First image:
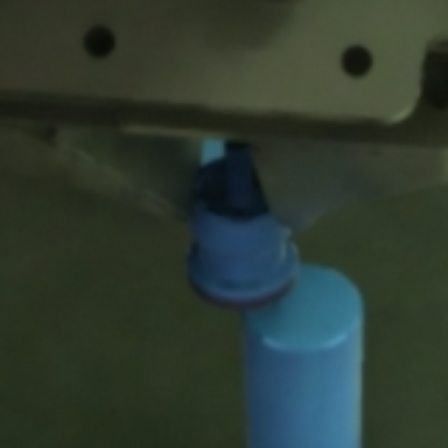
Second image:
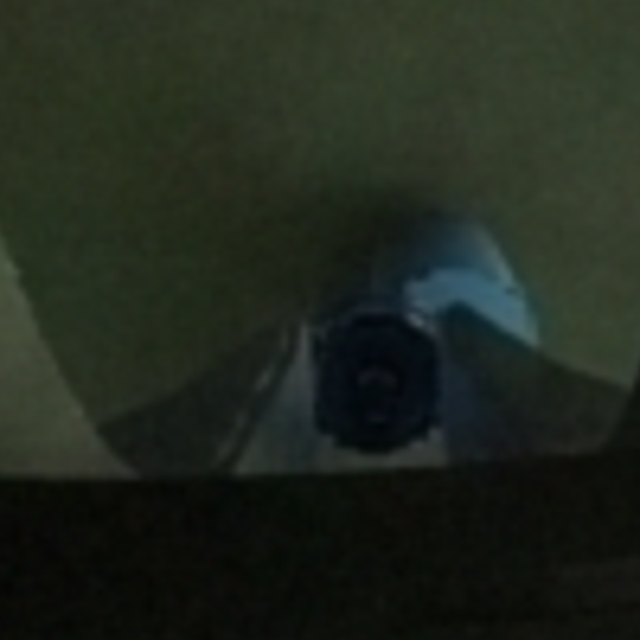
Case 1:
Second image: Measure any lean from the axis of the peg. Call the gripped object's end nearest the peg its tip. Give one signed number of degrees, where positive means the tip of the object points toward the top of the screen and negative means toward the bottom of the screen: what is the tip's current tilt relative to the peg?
-3

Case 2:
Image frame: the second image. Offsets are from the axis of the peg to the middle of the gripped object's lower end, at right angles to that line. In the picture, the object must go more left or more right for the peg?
More right
